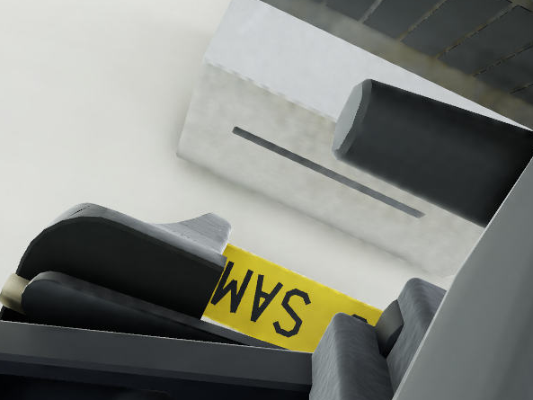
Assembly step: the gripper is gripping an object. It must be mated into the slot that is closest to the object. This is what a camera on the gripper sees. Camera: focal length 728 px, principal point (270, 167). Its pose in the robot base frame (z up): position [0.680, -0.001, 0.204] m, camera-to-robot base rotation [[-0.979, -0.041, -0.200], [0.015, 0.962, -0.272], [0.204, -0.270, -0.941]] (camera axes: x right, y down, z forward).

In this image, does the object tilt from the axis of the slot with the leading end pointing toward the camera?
Yes

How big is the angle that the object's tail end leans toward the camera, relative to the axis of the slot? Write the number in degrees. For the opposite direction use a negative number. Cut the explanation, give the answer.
-16

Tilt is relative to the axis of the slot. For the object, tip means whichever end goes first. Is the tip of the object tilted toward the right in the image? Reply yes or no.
yes

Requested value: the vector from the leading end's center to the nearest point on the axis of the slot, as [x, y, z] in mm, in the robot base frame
[6.7, -2.8, -2.0]

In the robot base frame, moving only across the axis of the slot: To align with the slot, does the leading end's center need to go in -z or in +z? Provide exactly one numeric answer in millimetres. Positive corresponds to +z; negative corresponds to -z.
-2.0

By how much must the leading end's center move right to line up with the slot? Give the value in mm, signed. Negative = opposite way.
-7.5

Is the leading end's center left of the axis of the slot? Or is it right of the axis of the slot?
Right

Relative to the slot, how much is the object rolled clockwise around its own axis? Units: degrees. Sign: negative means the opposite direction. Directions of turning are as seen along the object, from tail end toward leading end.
-1
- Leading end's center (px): (320, 283)
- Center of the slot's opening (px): (328, 173)
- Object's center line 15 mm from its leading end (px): (294, 344)
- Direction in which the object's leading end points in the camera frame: [0.40, -0.91, 0.05]
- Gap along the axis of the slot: 26.1 mm
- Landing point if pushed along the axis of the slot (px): (358, 183)
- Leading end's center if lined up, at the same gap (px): (289, 271)
